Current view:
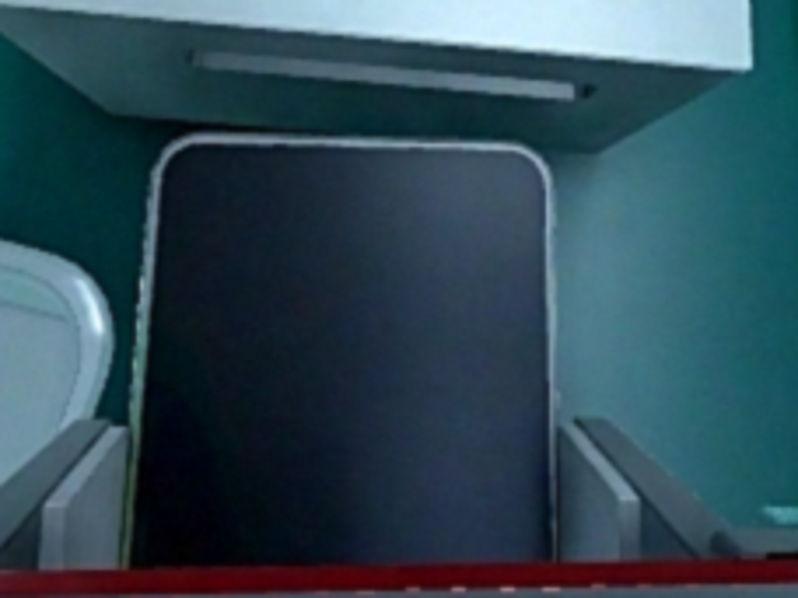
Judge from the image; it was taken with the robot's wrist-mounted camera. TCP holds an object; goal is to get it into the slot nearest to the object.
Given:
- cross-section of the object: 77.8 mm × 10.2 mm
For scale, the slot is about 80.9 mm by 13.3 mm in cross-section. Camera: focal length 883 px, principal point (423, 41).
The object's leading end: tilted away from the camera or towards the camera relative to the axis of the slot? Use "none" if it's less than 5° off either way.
none

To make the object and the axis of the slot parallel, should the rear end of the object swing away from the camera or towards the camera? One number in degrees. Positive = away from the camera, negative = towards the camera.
-2

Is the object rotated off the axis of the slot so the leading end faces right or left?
left

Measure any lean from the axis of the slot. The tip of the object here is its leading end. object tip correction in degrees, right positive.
3

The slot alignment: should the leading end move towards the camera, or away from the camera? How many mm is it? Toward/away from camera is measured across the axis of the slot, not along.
Unclear from this view: probably between 15 mm towards and 2 mm towards. I'd look again from closer, or from another side.
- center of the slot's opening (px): (391, 76)
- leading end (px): (357, 137)
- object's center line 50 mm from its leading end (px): (348, 406)
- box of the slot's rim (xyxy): [177, 48, 602, 100]
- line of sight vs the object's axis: 83°
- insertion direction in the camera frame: [0.07, -0.96, 0.28]
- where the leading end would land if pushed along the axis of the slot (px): (362, 79)
